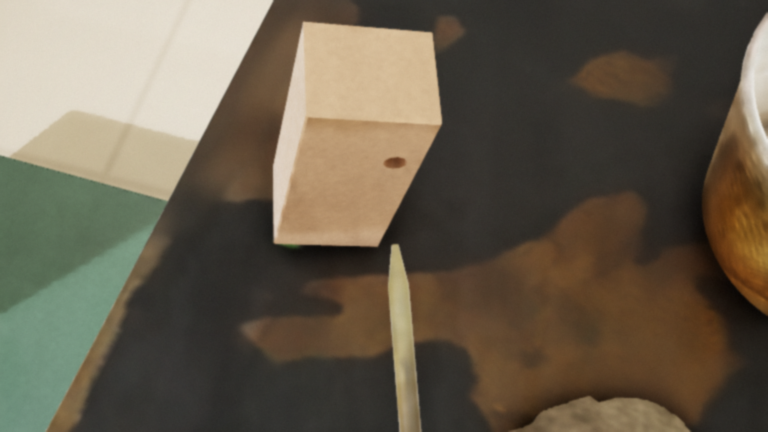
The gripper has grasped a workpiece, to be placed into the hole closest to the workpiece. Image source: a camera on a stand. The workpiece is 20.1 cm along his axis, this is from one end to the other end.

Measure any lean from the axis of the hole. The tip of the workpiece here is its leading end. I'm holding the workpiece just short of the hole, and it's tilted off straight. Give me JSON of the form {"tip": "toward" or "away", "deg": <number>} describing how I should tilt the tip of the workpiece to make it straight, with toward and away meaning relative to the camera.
{"tip": "away", "deg": 13}
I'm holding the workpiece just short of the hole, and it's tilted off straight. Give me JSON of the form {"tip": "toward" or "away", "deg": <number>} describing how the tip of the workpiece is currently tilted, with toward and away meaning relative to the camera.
{"tip": "toward", "deg": 13}
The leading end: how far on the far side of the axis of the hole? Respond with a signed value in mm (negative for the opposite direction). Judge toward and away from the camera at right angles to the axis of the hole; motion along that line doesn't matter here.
-5.9
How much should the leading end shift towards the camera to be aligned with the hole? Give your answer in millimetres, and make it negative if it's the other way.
-5.9
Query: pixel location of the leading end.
(394, 244)
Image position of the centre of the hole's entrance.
(395, 162)
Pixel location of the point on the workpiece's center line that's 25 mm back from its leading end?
(402, 331)
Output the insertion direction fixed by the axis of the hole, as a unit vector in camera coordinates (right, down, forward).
[-0.06, -0.90, 0.42]
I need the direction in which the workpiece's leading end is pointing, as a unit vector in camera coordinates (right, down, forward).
[-0.09, -0.97, 0.21]
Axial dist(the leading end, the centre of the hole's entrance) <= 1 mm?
No
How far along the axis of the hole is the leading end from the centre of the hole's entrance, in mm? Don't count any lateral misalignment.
30.2 mm
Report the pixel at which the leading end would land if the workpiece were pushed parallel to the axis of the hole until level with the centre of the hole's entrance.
(388, 154)
